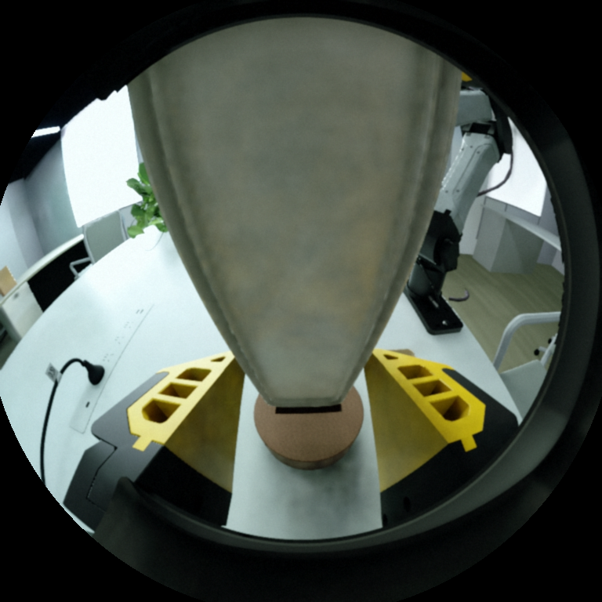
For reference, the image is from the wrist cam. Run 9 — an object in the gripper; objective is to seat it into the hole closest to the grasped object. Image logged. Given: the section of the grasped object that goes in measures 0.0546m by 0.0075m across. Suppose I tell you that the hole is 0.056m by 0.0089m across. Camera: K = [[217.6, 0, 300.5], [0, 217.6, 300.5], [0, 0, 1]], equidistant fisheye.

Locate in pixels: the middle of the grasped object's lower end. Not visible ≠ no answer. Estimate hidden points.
(305, 402)
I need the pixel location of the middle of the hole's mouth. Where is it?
(308, 408)
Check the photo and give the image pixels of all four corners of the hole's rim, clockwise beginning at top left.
(275, 404), (341, 402), (342, 411), (275, 413)
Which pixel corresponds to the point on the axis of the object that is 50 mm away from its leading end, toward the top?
(304, 381)
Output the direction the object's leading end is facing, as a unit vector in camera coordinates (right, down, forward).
[0.02, 0.64, 0.76]
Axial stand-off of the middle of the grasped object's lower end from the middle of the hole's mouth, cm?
2.02 cm
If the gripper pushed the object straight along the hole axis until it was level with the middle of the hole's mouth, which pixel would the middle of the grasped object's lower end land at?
(305, 413)
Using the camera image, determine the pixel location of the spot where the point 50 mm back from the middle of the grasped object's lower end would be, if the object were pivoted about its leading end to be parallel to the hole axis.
(303, 363)
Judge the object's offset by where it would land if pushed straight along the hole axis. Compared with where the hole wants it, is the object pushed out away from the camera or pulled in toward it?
Pulled in
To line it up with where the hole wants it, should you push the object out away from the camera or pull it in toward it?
Push out
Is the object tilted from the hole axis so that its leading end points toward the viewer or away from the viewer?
Away
